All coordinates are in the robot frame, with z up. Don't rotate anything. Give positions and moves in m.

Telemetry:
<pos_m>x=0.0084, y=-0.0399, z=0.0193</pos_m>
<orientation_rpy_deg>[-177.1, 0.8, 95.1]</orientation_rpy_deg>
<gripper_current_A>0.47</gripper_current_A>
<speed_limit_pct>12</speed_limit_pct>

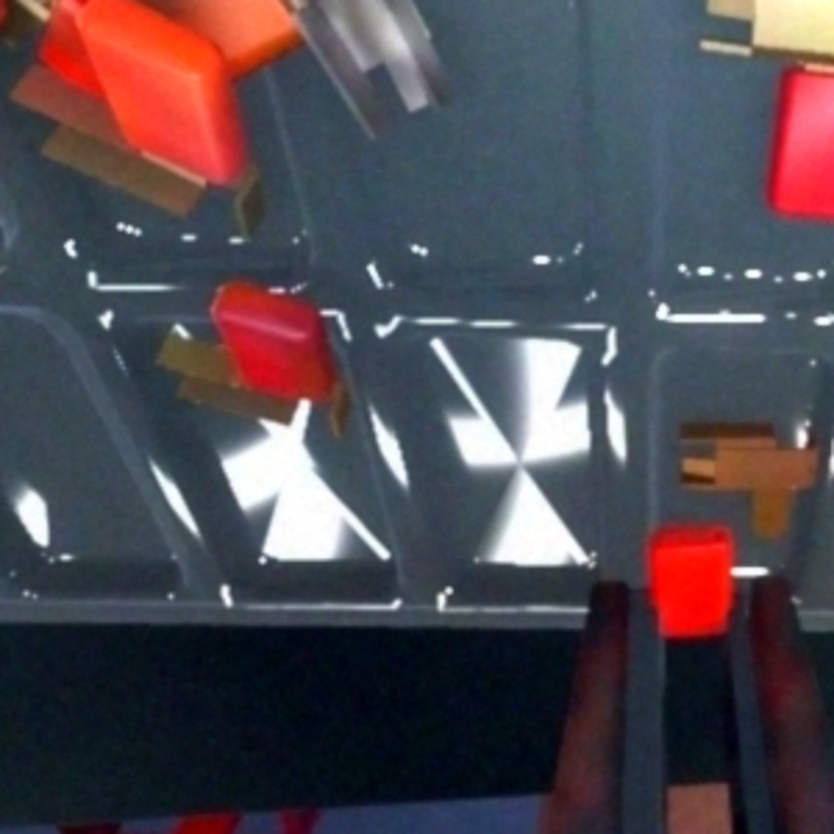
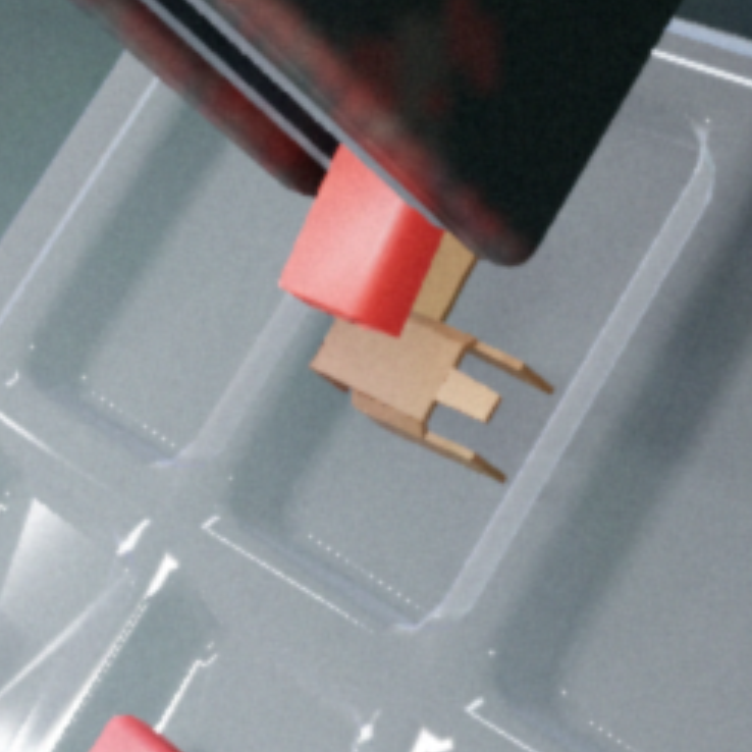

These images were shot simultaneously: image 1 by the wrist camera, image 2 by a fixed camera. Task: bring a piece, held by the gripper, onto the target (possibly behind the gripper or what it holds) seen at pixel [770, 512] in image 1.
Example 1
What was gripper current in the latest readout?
0.47 A
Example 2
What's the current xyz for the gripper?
x=0.0084, y=-0.0399, z=0.0193
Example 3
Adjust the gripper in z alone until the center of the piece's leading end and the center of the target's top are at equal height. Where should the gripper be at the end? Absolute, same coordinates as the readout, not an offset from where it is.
x=0.0084, y=-0.0399, z=0.0056
